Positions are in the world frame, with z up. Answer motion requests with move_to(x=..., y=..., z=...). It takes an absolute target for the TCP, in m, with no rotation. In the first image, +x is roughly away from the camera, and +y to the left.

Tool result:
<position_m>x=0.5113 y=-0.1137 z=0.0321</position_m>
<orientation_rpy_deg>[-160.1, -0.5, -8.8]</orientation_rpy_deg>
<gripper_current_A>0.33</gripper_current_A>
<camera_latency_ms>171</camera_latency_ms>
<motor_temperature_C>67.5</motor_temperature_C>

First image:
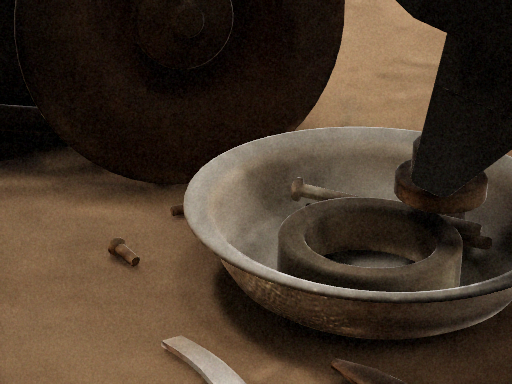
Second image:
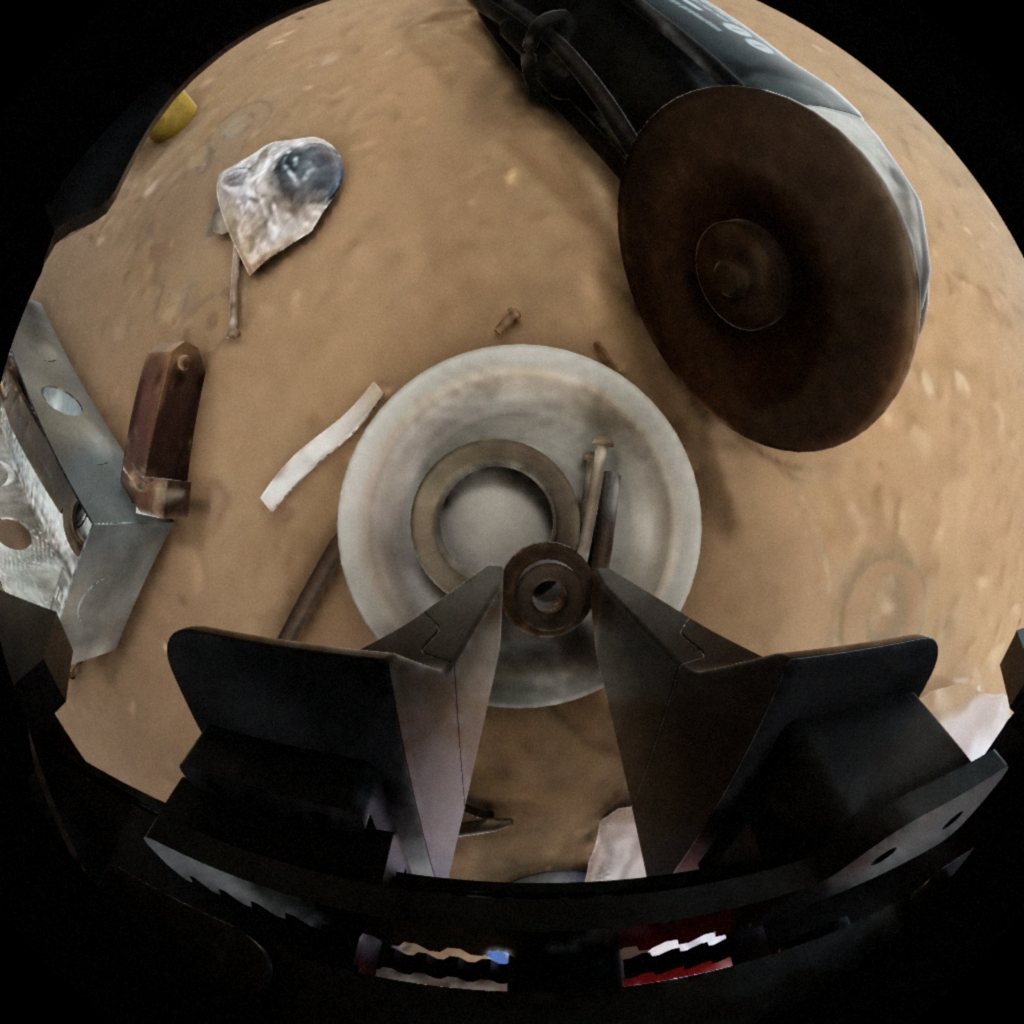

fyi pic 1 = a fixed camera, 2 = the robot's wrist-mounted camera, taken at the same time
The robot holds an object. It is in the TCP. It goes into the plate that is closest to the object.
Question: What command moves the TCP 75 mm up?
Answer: move_to(x=0.5113, y=-0.1137, z=0.1071)
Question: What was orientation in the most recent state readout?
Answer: [-160.1, -0.5, -8.8]
